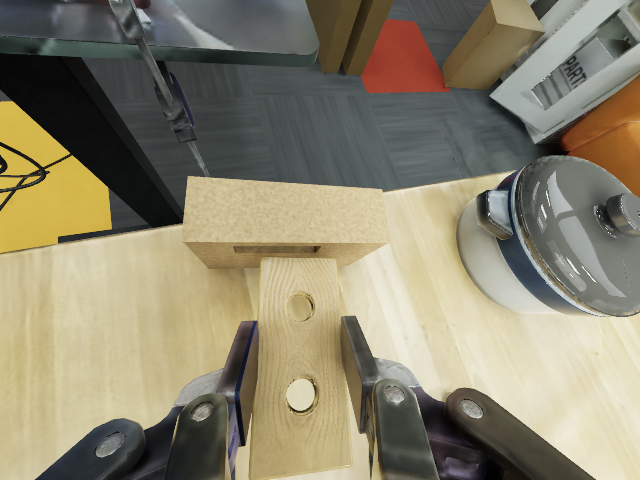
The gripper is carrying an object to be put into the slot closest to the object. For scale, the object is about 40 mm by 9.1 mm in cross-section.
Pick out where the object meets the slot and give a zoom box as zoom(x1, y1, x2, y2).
zoom(100, 100, 480, 480)
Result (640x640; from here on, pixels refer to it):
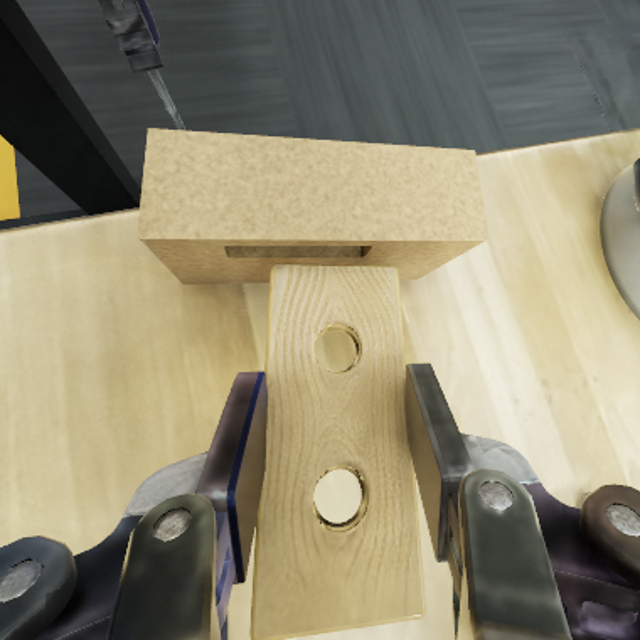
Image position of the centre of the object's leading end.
(334, 268)
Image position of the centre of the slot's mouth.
(300, 252)
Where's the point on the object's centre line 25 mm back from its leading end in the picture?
(335, 346)
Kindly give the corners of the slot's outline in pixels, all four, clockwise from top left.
(223, 245), (373, 246), (363, 257), (227, 258)
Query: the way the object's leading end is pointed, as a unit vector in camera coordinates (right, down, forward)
[-0.05, -0.90, 0.43]
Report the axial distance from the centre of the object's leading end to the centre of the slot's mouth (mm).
5.5
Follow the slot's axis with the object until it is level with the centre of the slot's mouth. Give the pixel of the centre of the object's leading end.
(333, 251)
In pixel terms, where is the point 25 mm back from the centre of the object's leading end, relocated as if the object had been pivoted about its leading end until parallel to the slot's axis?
(338, 347)
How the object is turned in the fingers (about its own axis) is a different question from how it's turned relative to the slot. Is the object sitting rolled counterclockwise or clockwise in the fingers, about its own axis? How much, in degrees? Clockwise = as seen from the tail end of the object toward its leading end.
7 degrees clockwise
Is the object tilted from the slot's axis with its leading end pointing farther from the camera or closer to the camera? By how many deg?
9 degrees farther
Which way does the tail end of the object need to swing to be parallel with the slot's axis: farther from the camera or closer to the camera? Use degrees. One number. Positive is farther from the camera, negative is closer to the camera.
9
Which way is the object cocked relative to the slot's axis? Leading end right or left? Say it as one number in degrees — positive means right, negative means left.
2
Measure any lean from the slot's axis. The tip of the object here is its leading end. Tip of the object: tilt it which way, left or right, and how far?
2° to the left
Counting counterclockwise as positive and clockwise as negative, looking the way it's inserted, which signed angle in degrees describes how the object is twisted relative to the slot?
3°
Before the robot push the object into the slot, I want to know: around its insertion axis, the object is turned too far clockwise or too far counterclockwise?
Too far counterclockwise
